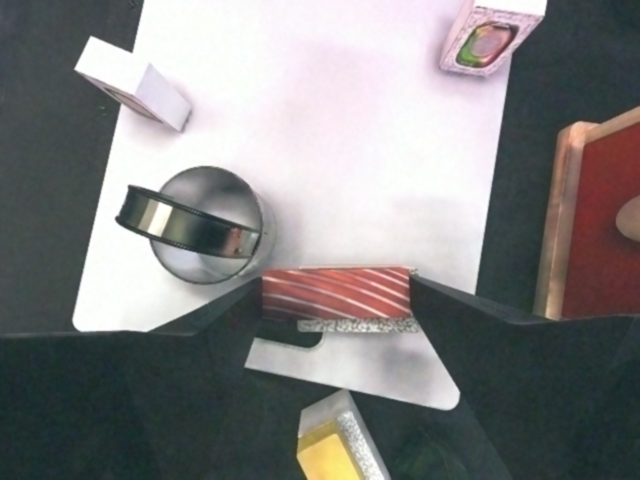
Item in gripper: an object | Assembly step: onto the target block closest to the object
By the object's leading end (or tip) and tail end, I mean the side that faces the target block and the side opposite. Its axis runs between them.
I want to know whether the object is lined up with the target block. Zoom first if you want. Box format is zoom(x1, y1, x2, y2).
zoom(170, 110, 510, 450)
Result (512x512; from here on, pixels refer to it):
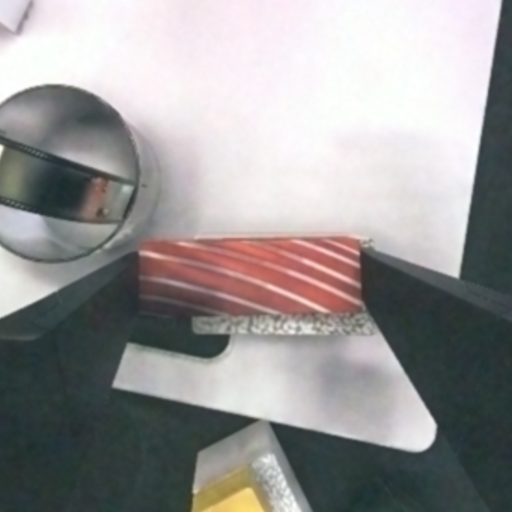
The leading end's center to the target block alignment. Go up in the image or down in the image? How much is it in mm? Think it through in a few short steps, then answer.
Leading end at [248, 271], target block at [282, 286]
Gap along the axis ≈ 5.3 mm
Pushed straight on, it lands at [247, 268]
Its miss has a component of 17.8 px up in the image
Scale that way ≈ 2.63 px/mm
Offset = 17.8 / 2.63 = 6.8 mm
Final answer: down, 6.8 mm
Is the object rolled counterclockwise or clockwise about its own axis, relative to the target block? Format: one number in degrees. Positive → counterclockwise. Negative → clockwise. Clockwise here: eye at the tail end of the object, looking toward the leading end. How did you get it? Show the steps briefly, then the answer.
Across its leading end, its midline runs from [145, 273] to [348, 268]
Matched to the target block, that would run from [145, 272] to [348, 269]
So it's rolled about 1° counterclockwise
Final answer: 1
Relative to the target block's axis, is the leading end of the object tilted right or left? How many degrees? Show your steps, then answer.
Leading end at [248, 271]
10 mm back along its center line: [251, 277]
If it were straight, that would be at [249, 277]
The difference has a component of 2.3 px right
At about 2.99 px/mm, that's 2.3 / 2.99 = 0.8 mm
Its tail end leans asin(0.8 / 10) = 5° that way, so its leading end points left
Final answer: left, 5 degrees
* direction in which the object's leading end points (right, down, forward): [-0.05, 0.05, 1.00]
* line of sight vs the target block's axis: 16 degrees
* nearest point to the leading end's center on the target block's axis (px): [285, 289]
